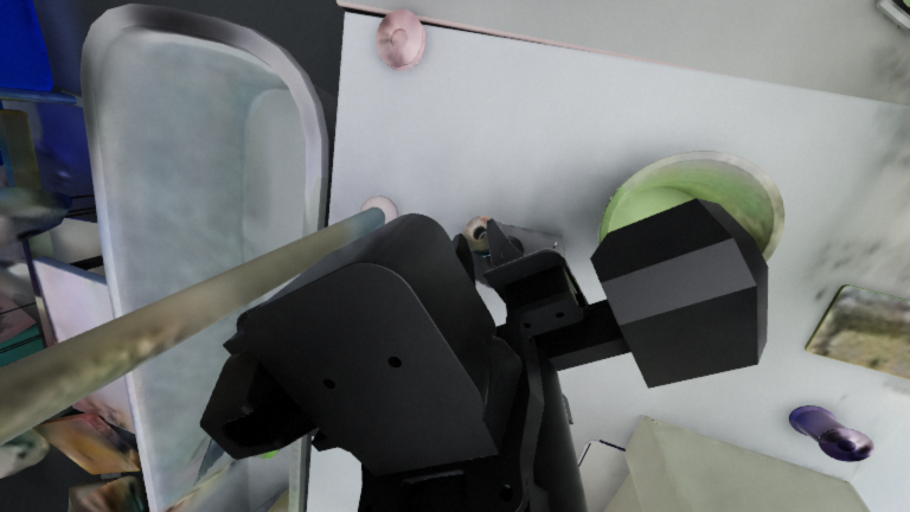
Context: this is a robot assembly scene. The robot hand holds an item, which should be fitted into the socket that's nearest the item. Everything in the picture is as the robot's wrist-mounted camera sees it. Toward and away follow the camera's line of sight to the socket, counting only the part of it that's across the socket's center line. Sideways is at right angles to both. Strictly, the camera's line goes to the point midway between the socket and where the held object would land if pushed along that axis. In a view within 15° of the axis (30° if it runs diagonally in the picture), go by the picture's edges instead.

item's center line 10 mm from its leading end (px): x=479, y=234
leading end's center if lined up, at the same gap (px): x=501, y=252
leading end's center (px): x=486, y=239
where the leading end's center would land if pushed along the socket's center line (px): x=488, y=241

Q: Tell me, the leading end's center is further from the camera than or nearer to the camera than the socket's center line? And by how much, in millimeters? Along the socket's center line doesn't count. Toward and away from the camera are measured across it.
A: further, 15.0 mm

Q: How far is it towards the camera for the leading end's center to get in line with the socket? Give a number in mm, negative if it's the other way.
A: 15.0
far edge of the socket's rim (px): x=491, y=243
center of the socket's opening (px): x=504, y=253
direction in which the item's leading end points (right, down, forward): [0.52, 0.24, 0.82]
